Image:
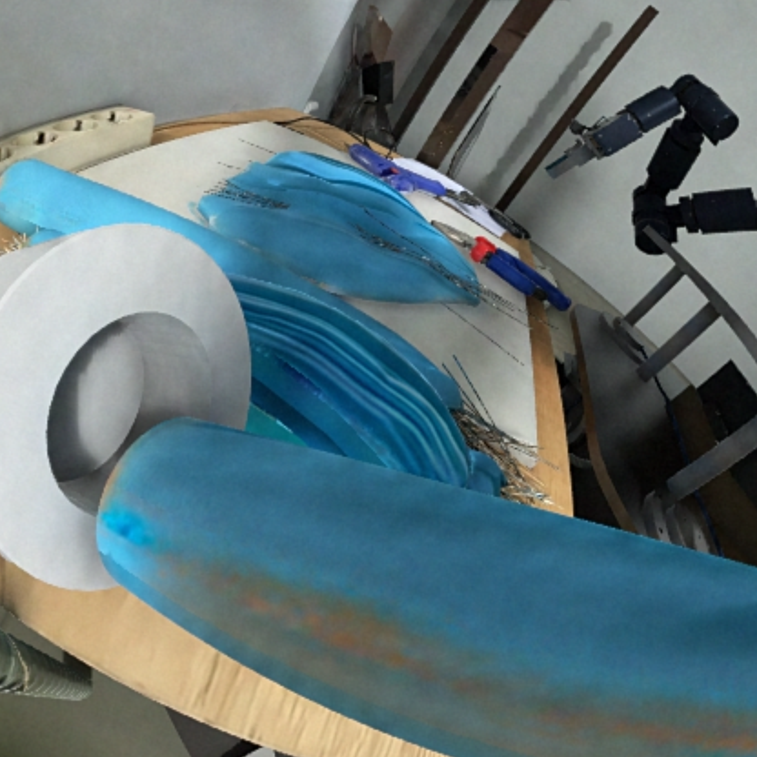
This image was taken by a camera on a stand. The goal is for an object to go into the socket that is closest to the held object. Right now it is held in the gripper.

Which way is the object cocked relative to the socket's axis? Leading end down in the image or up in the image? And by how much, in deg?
Down, 1°

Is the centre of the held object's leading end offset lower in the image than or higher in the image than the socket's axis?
Lower

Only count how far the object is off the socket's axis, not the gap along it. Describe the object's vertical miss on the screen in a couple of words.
Too far down

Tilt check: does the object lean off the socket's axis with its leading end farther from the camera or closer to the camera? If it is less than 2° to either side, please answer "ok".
ok

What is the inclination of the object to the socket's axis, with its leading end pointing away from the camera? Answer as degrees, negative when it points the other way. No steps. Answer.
+1

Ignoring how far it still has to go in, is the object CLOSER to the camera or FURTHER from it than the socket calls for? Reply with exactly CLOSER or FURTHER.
FURTHER

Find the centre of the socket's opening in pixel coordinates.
(140, 416)

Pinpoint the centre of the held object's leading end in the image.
(166, 504)

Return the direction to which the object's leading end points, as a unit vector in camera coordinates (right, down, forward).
[-0.91, -0.25, 0.33]

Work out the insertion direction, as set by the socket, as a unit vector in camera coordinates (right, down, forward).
[-0.91, -0.27, 0.32]

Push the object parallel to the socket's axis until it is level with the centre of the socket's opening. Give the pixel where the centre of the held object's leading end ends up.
(157, 499)

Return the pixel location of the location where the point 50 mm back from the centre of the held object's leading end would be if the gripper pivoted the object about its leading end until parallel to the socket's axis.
(398, 599)

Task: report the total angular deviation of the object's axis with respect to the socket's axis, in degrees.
1°

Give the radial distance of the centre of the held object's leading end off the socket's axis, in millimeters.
18.8 mm
